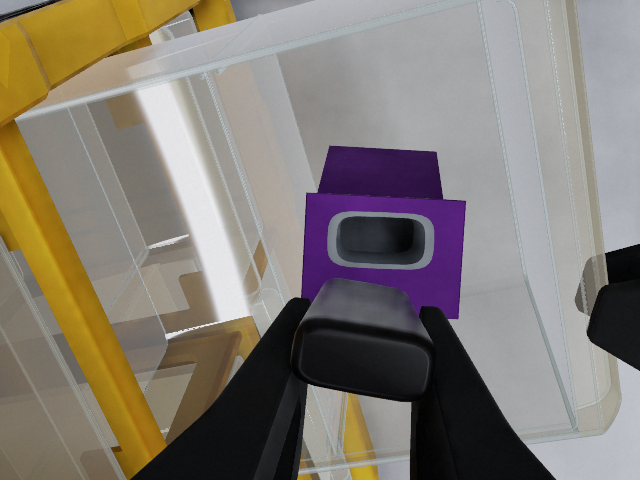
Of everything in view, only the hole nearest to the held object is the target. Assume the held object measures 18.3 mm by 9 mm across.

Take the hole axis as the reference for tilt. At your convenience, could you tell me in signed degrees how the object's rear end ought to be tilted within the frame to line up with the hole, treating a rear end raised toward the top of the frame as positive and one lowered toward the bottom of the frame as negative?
-2°
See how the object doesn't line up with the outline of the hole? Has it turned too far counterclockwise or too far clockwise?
clockwise
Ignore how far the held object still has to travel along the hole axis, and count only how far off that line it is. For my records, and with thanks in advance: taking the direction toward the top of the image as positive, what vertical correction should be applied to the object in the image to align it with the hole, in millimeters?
+12.0 mm
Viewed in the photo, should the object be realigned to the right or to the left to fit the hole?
Right
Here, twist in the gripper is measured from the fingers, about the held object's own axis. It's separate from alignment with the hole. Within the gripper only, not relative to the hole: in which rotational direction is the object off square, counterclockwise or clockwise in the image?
Clockwise
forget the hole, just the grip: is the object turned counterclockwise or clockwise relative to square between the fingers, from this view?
clockwise
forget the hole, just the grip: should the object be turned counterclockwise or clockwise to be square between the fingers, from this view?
counterclockwise
